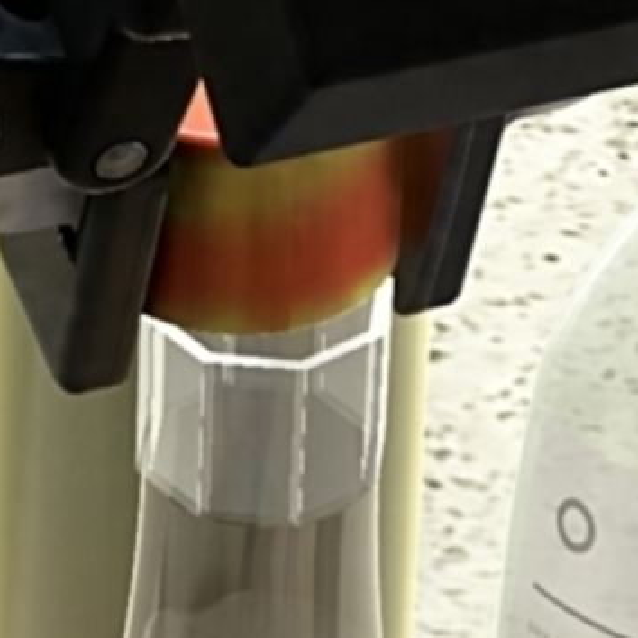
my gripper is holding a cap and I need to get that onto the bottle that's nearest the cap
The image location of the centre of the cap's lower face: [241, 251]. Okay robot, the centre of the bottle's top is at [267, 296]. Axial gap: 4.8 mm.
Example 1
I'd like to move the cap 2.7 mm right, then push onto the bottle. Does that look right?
Yes. It's already straight, so go ahead.
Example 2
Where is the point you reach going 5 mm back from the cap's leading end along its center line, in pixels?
[241, 208]
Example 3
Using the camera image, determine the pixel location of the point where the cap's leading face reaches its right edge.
[399, 253]
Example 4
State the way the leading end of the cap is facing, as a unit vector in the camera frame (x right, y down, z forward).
[0.01, 0.83, 0.56]
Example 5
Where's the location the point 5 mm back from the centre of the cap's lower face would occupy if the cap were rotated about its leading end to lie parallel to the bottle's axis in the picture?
[243, 209]
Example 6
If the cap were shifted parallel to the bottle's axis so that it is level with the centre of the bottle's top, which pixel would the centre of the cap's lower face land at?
[240, 292]
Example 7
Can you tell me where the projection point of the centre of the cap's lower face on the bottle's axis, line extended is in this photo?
[269, 255]
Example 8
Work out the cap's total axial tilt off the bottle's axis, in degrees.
2°
